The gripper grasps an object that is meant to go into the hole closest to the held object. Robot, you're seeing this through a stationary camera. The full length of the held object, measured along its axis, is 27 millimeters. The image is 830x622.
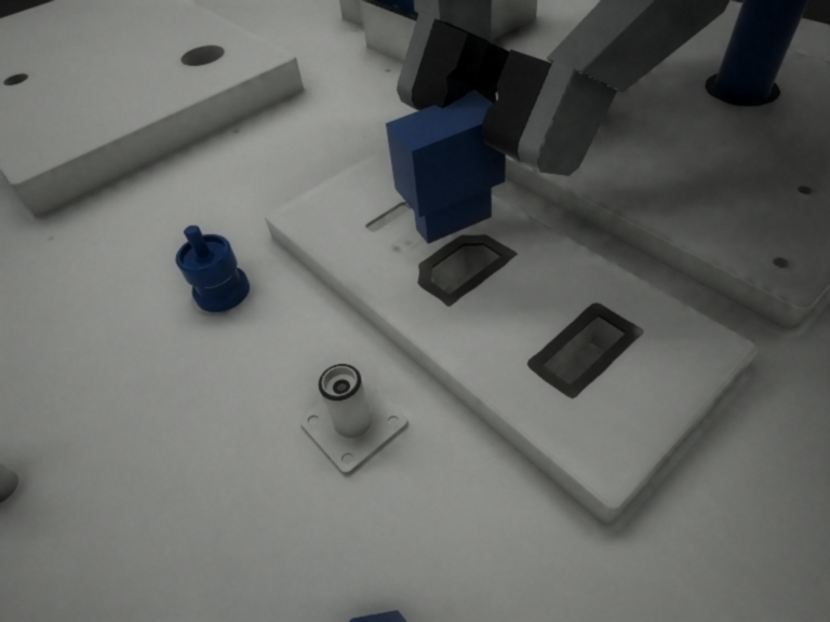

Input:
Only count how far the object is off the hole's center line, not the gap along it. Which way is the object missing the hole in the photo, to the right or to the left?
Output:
It's missing it to the left.

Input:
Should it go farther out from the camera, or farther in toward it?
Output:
Farther in toward the camera, 4 mm.

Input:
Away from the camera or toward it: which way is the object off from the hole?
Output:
away

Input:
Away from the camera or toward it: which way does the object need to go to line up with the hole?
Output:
toward
